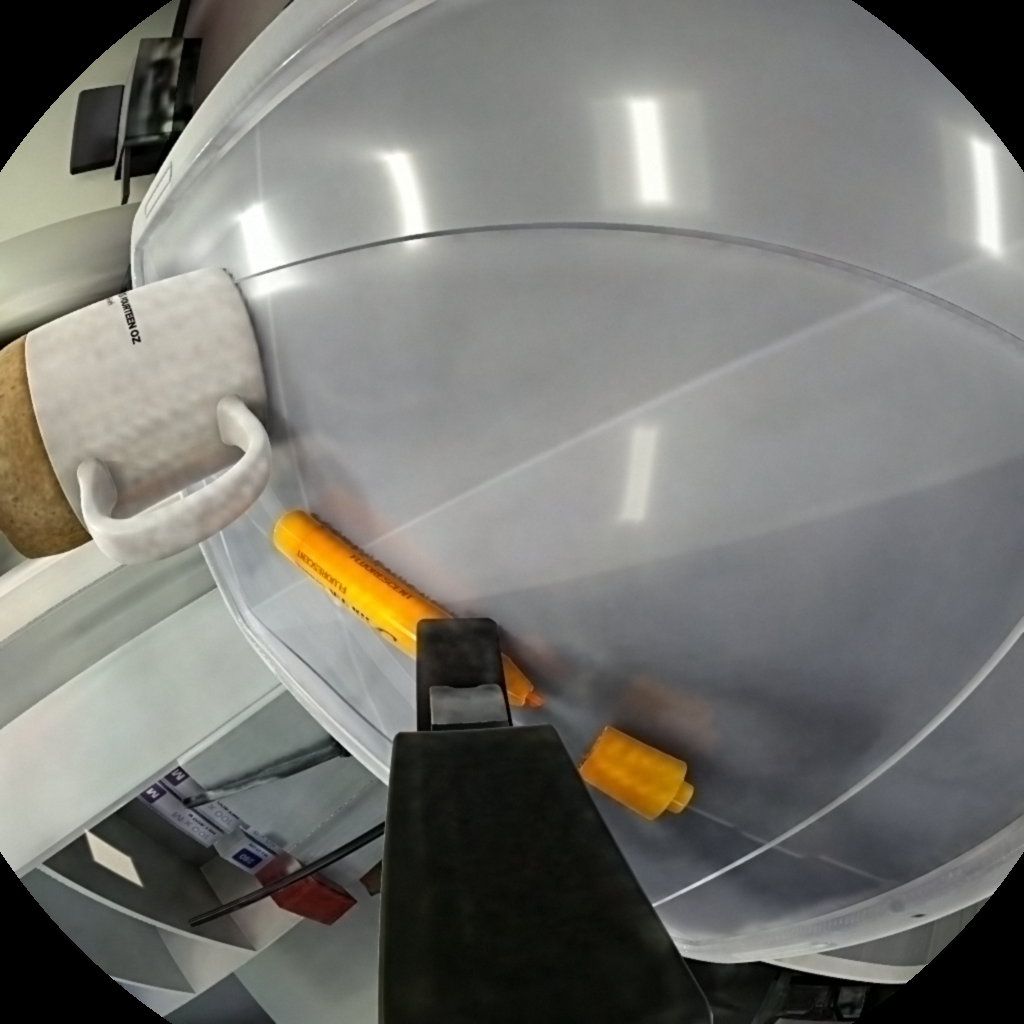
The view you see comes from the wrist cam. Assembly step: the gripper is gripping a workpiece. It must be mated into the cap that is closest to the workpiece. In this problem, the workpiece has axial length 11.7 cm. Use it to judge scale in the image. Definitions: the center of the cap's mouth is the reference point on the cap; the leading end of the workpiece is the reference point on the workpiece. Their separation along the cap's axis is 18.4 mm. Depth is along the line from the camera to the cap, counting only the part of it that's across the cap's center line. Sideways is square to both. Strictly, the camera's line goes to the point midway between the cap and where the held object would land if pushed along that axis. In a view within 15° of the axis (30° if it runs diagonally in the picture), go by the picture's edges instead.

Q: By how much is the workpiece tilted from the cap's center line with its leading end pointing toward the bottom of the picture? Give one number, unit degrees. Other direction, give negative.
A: -2
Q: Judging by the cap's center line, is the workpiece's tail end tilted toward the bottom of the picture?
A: yes
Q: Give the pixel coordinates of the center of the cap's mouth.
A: (591, 749)
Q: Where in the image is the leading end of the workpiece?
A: (542, 704)
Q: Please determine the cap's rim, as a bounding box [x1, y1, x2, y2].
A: [578, 729, 605, 770]
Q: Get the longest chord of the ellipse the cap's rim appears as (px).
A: 50
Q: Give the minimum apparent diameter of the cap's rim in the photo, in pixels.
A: 2
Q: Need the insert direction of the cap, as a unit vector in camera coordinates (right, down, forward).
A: [0.82, 0.43, -0.39]
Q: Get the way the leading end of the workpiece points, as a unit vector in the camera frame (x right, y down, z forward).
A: [0.83, 0.40, -0.39]
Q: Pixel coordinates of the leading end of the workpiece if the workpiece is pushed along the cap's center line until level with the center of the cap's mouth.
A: (599, 738)
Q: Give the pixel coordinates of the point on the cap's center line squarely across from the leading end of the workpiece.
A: (535, 715)
